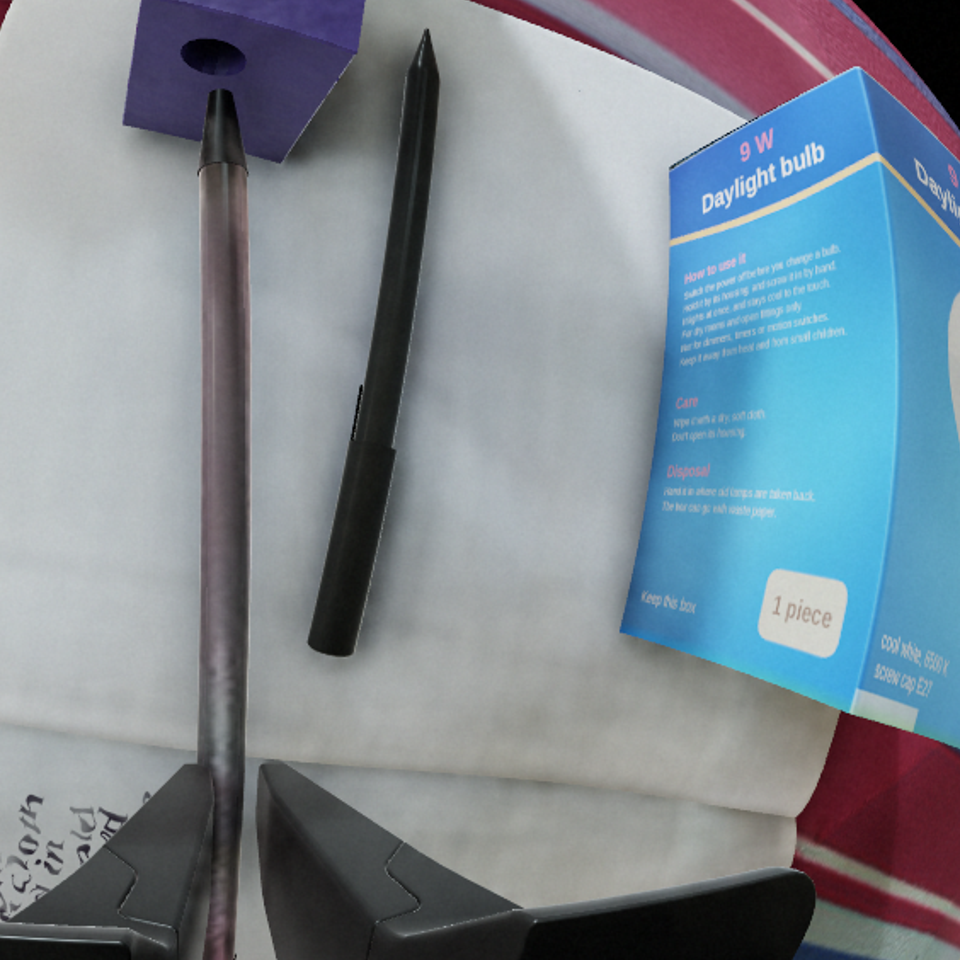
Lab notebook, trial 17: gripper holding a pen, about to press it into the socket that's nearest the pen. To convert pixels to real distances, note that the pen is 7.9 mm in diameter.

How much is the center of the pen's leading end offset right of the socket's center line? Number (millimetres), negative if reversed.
2
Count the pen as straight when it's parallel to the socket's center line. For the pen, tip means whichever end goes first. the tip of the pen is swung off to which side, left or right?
left
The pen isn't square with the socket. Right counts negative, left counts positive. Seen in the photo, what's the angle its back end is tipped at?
-11°
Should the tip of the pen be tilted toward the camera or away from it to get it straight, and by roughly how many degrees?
Toward the camera, 3°
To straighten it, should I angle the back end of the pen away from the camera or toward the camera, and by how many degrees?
Away from the camera, 3 degrees
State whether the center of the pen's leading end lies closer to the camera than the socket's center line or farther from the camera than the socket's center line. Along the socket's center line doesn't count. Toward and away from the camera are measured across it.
farther
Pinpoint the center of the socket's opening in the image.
[213, 57]
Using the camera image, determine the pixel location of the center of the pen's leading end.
[220, 90]
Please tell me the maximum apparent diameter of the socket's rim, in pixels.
67
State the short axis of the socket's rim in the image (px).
36
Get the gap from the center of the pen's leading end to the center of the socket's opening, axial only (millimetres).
3
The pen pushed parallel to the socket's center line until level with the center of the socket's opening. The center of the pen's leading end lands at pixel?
[223, 77]
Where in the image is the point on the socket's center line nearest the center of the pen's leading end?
[210, 71]
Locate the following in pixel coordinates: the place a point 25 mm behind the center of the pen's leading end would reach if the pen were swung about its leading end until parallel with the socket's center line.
[191, 215]
